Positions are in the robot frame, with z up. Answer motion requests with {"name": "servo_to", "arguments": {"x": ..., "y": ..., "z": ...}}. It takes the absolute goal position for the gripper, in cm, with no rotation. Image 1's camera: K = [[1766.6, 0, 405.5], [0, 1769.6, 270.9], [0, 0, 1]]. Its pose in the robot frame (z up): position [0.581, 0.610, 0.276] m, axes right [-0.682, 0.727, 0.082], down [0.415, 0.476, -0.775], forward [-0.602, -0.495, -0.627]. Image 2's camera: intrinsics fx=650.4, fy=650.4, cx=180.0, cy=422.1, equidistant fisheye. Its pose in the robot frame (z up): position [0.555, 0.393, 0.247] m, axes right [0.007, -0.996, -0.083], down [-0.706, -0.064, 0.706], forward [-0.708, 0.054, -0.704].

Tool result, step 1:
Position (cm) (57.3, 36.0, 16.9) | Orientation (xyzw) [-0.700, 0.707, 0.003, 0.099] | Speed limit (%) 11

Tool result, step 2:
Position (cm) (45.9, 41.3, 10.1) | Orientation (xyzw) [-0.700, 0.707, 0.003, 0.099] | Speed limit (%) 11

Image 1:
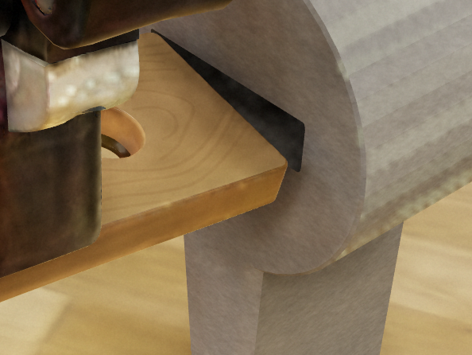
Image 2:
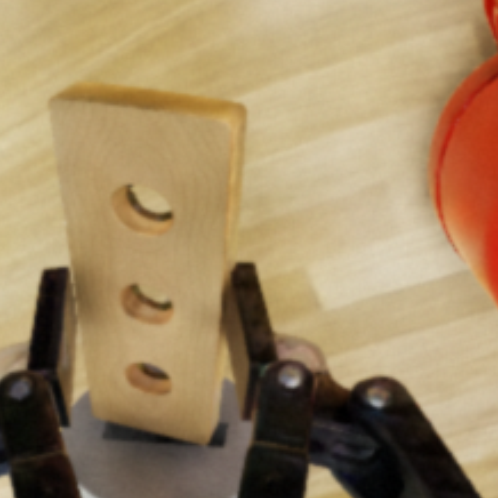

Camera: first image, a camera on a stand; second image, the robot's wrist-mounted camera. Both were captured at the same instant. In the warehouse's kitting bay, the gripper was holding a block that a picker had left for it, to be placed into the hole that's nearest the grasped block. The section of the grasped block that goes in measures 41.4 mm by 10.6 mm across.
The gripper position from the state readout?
(45.9, 41.3, 10.1)
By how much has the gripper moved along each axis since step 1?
(-11.4, 5.3, -6.8)
